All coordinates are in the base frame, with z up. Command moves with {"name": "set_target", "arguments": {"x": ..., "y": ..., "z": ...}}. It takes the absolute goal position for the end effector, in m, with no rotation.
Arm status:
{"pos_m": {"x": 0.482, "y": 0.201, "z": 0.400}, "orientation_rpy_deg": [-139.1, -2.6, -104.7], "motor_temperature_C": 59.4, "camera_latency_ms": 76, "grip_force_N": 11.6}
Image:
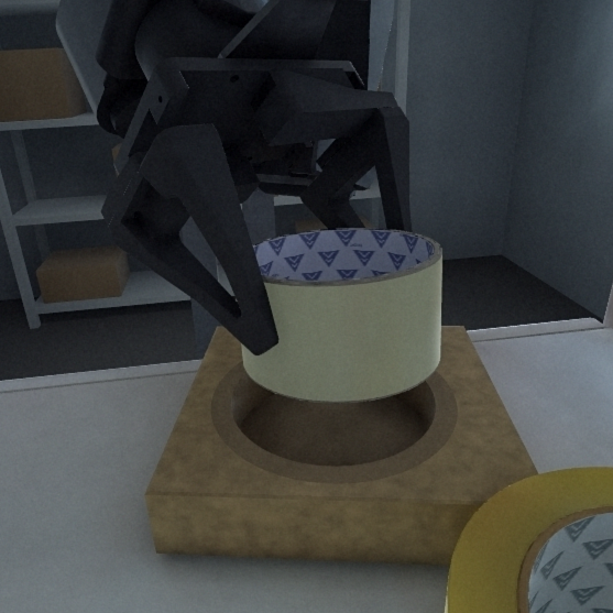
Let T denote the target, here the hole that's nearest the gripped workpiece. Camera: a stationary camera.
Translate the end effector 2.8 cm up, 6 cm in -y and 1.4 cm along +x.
{"name": "set_target", "arguments": {"x": 0.496, "y": 0.141, "z": 0.428}}
